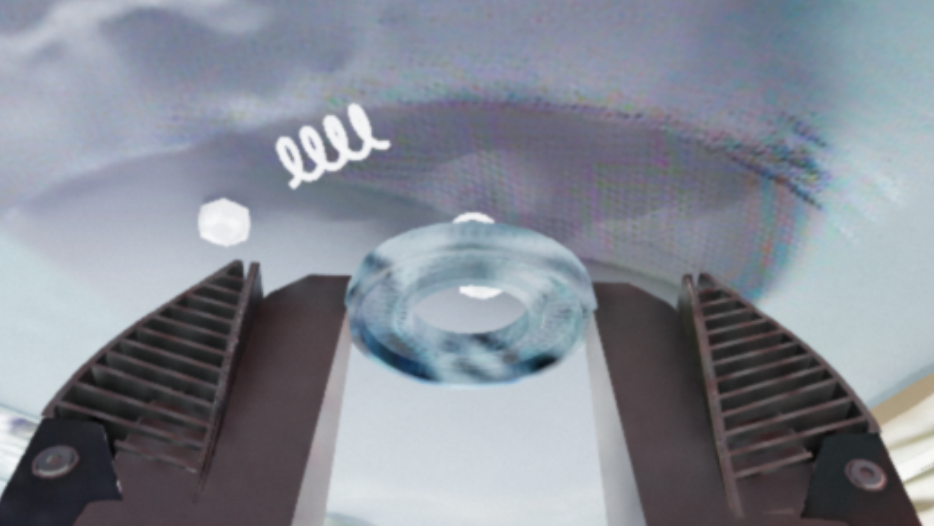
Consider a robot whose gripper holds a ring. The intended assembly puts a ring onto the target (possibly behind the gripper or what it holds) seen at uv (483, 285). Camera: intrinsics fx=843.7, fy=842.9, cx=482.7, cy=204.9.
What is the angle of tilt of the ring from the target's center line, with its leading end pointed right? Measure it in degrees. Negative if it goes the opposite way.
1
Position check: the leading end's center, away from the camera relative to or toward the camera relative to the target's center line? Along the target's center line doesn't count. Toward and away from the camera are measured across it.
toward
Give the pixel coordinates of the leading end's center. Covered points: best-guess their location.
x=470, y=300
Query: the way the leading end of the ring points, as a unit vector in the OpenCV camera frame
[-0.02, -0.74, 0.67]
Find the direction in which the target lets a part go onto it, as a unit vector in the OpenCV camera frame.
[-0.03, -0.74, 0.67]
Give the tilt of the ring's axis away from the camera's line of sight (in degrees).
55°
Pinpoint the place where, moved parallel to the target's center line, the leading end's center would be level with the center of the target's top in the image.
x=469, y=280
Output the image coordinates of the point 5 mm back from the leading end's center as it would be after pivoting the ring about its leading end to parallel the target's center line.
x=470, y=322
